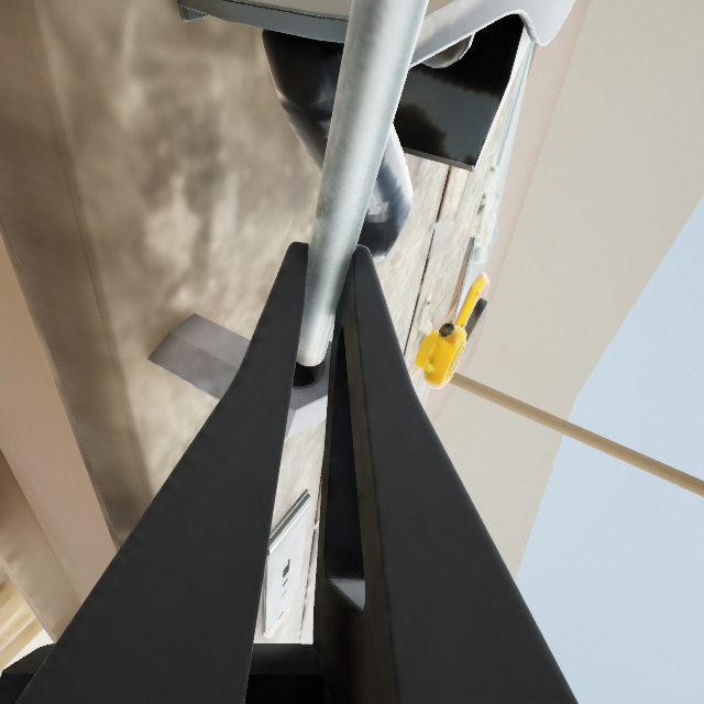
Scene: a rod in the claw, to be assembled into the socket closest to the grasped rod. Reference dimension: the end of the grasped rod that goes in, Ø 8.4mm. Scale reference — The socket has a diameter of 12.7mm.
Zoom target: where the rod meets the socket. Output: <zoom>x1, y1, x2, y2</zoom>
<zoom>230, 270, 380, 420</zoom>
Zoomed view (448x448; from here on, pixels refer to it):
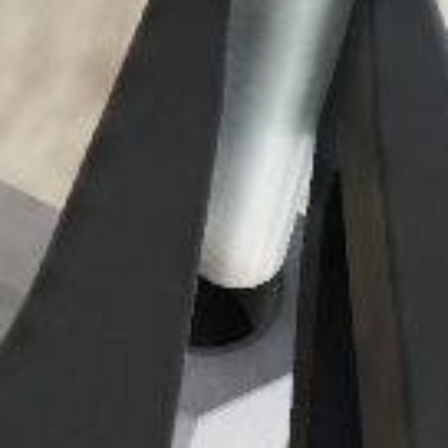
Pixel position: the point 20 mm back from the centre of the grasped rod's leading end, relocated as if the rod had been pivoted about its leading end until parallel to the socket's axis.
(274, 122)
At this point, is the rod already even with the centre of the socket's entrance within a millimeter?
No
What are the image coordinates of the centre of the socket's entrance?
(202, 280)
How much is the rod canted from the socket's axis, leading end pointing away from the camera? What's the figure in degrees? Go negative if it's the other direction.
-3
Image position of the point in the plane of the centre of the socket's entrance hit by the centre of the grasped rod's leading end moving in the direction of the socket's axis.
(228, 268)
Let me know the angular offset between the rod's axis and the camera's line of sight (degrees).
32
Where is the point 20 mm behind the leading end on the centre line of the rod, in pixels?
(268, 107)
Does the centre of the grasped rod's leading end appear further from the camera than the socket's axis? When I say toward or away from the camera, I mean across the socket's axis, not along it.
Yes
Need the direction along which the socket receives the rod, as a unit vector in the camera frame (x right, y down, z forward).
[-0.23, 0.47, 0.86]
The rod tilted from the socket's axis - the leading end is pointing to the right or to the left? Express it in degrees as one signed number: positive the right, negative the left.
2
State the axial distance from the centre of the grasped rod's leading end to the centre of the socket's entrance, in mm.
3
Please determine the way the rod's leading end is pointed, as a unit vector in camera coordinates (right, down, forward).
[-0.20, 0.52, 0.83]
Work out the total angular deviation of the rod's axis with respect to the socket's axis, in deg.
4
